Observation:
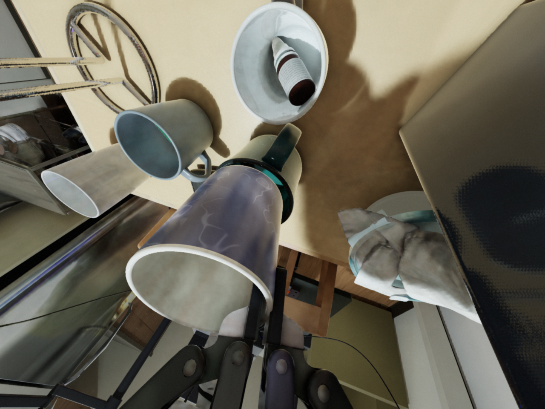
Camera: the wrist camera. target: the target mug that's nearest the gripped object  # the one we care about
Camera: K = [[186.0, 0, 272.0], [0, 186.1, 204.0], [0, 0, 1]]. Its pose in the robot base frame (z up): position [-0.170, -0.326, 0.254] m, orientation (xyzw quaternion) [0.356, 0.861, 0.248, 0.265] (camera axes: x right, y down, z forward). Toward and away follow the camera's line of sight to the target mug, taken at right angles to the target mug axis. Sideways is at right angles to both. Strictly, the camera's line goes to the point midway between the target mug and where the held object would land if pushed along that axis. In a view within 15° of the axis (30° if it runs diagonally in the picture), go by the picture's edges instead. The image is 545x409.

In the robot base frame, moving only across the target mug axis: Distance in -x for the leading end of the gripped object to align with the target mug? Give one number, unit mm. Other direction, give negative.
-28.6
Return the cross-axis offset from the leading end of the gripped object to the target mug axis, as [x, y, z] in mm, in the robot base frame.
[28.6, 9.9, 0.0]
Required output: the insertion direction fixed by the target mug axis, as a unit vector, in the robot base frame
[0.00, 0.00, -1.00]
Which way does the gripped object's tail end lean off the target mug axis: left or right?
Right
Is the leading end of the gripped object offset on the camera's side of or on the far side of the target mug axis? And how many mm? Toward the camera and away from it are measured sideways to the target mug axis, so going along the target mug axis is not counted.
29.8 mm to the camera's side
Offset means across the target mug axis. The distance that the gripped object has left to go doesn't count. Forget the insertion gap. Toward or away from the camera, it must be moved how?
Away from the camera
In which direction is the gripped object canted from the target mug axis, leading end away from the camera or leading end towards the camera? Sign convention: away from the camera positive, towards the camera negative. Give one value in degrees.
10
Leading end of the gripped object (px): [243, 202]
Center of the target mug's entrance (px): [251, 198]
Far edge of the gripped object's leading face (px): [228, 227]
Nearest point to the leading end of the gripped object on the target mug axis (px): [236, 221]
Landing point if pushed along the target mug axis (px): [257, 179]
